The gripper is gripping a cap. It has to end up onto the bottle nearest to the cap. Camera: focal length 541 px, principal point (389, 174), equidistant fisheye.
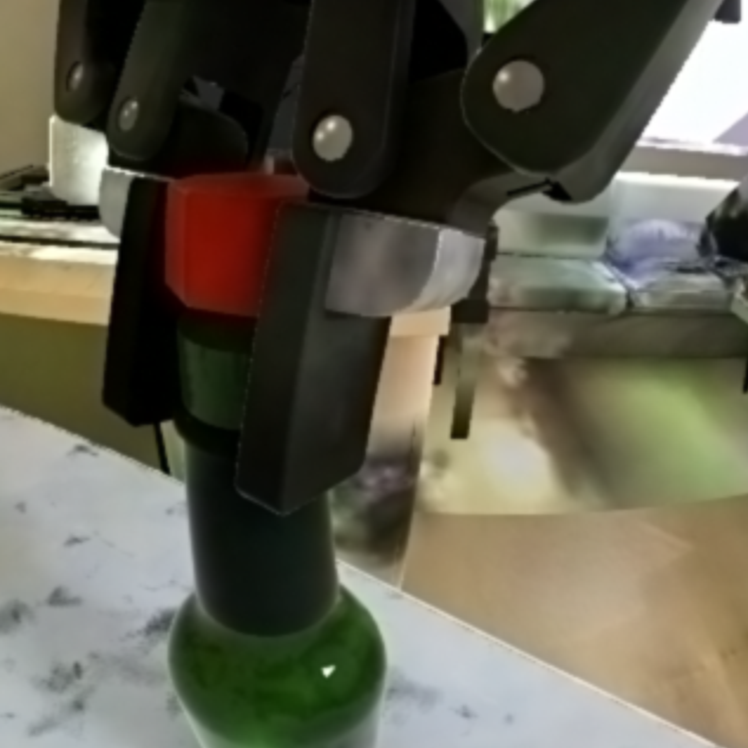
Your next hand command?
Shift the cap 0.9 mm to the left and 2.0 mm toward the viewer. Then guide it straight on.
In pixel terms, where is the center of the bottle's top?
(247, 321)
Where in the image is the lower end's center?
(252, 284)
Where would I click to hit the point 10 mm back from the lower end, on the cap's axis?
(253, 215)
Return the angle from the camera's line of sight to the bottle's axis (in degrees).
66°
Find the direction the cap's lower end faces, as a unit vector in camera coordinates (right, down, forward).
[-0.06, 0.99, 0.12]
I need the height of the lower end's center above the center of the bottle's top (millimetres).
4.8 mm
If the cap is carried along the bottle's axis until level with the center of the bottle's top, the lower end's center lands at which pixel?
(253, 315)
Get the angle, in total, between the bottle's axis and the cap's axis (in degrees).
1°
